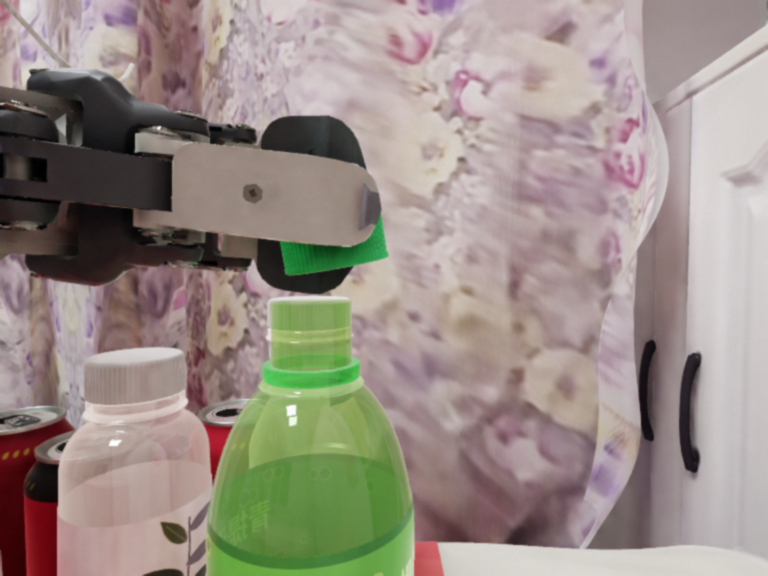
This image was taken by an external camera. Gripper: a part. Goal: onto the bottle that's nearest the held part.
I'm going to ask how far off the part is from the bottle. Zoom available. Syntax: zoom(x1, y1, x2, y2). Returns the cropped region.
zoom(260, 210, 510, 460)
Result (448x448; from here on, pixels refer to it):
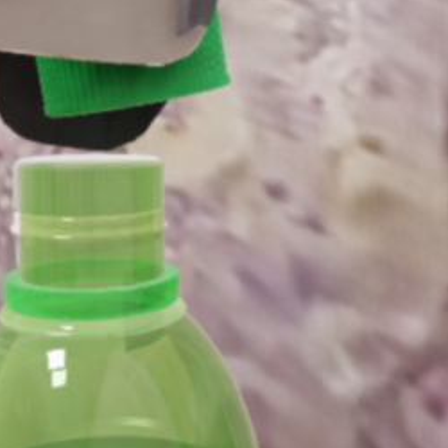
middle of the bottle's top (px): (93, 272)
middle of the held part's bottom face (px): (139, 100)
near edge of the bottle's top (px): (90, 292)
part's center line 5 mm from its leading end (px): (134, 70)
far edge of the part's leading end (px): (136, 96)
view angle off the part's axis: 87 deg
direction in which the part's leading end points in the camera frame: [0.17, 0.98, 0.12]
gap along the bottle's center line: 30 mm
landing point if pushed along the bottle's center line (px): (141, 278)
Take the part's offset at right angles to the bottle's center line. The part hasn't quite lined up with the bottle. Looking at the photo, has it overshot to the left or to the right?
It has overshot to the right.
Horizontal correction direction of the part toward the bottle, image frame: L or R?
L
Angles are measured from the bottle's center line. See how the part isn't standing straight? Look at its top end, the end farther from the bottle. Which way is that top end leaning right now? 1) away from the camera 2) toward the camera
2
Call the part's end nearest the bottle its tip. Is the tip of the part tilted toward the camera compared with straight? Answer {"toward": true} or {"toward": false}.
{"toward": false}
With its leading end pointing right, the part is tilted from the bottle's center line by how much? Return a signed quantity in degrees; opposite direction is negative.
10
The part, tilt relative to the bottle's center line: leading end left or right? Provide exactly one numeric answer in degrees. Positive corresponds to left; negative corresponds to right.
-10
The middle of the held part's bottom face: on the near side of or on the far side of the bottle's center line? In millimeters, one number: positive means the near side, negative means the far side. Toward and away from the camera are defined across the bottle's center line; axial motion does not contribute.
6
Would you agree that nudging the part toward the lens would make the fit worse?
Yes
